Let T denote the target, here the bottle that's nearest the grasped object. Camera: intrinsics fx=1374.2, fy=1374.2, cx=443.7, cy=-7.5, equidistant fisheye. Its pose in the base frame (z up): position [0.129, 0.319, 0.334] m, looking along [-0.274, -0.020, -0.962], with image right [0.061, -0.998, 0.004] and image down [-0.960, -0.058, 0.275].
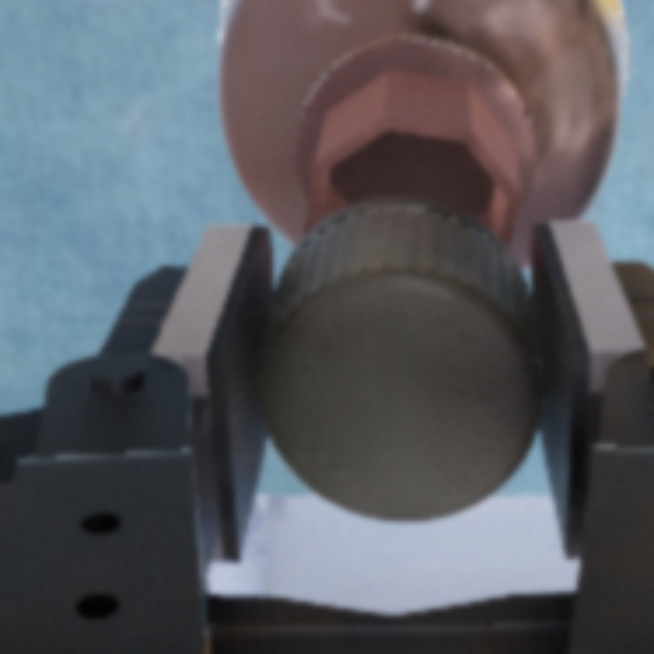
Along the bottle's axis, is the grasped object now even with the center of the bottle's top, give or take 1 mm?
No
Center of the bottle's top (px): [411, 218]

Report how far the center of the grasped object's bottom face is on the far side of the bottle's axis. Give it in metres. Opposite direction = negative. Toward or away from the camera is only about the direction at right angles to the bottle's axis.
+0.0108

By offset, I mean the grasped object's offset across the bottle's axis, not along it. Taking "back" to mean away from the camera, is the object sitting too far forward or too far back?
too far back
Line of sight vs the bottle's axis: 25 deg

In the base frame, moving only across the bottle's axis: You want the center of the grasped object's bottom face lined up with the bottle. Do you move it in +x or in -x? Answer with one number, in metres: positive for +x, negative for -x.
+0.0108

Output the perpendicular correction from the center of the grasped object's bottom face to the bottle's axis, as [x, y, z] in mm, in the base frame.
[10.8, -0.2, 0.0]
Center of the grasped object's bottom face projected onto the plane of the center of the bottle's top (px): [404, 301]

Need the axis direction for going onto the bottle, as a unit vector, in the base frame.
[0.00, 0.00, -1.00]
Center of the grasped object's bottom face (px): [403, 322]

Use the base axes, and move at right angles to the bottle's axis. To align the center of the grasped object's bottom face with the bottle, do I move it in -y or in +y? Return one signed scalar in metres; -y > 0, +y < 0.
+0.0002

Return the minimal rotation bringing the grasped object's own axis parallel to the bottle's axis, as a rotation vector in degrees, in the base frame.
[0, -4, 0]

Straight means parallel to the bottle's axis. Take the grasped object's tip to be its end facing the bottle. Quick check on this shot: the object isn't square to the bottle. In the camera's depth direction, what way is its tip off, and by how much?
Away from the camera, 4°

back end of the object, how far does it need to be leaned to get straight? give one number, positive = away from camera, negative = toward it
+4°
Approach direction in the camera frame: [0.00, -0.27, 0.96]
